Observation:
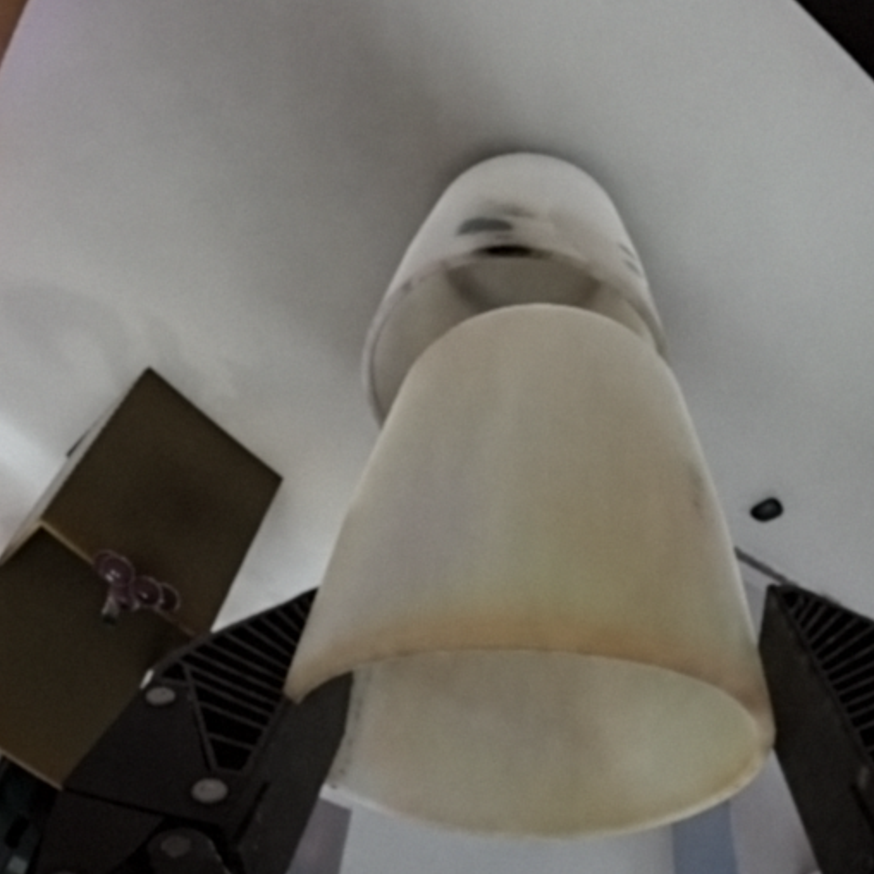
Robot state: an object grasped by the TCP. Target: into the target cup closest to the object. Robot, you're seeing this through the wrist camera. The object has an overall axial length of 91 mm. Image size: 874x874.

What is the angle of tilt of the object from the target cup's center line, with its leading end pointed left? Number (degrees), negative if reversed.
0

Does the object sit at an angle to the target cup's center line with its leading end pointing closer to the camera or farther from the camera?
closer

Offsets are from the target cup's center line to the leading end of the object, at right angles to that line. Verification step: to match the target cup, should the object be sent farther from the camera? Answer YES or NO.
YES

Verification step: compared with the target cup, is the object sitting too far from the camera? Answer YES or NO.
NO
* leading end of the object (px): (541, 413)
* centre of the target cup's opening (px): (515, 389)
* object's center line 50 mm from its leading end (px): (533, 579)
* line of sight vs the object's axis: 41°
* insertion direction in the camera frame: [0.08, -0.46, 0.88]
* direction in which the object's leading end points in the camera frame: [0.09, -0.50, 0.86]

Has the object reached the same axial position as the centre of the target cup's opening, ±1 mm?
no
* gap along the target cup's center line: 14.9 mm
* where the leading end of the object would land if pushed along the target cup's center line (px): (542, 378)
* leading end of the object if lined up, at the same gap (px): (512, 425)
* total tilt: 3°
